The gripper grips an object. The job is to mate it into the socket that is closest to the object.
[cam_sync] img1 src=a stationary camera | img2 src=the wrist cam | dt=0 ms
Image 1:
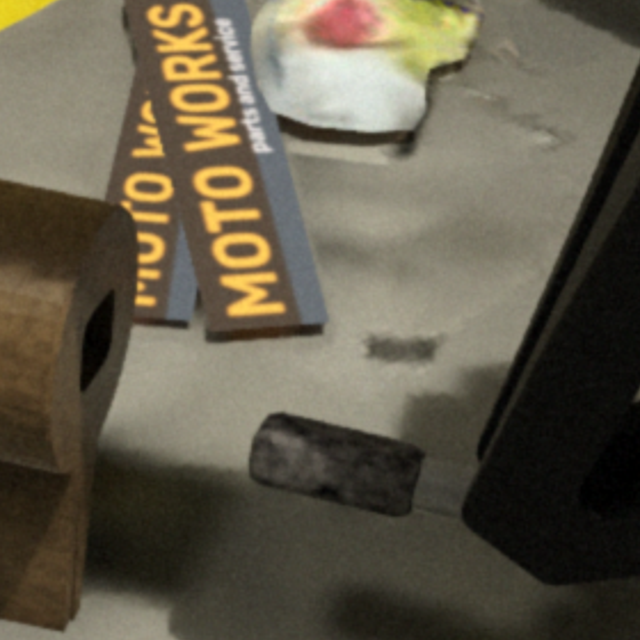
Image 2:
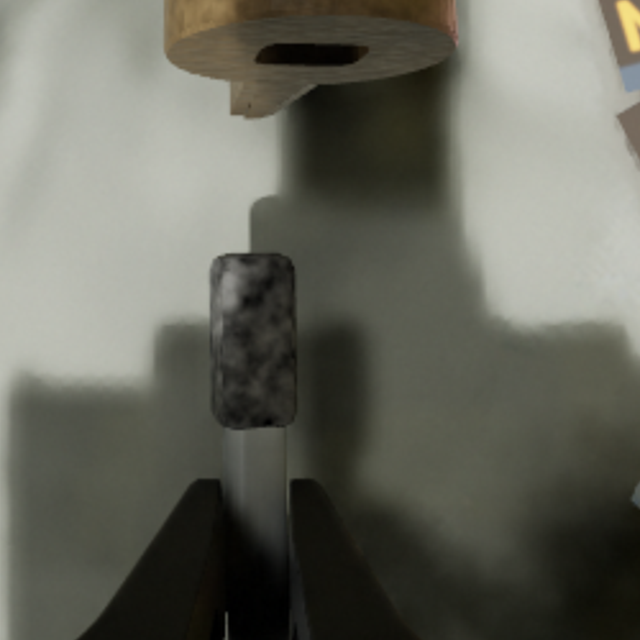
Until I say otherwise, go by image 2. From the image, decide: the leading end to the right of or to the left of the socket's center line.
Left

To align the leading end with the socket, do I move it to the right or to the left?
Right

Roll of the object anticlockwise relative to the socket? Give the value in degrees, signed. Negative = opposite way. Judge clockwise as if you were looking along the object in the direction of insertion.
-9

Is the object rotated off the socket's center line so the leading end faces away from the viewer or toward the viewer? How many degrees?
Toward, 1°

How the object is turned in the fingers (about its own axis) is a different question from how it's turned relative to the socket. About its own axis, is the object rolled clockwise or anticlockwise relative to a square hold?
Clockwise

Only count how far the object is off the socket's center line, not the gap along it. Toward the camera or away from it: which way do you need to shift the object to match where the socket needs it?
Toward

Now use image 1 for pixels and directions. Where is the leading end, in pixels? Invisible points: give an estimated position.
(255, 444)

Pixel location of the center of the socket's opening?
(97, 340)

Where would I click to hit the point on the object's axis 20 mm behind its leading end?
(420, 483)

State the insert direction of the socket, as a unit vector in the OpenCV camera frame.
[-0.97, -0.21, 0.09]

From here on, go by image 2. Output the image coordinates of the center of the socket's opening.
(311, 55)

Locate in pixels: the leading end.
(251, 253)

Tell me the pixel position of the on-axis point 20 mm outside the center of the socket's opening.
(316, 234)

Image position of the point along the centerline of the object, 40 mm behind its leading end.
(257, 592)

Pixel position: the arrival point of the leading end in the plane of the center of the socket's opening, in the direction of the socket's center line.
(247, 65)

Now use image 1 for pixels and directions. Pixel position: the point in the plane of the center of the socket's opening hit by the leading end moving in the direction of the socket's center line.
(77, 404)
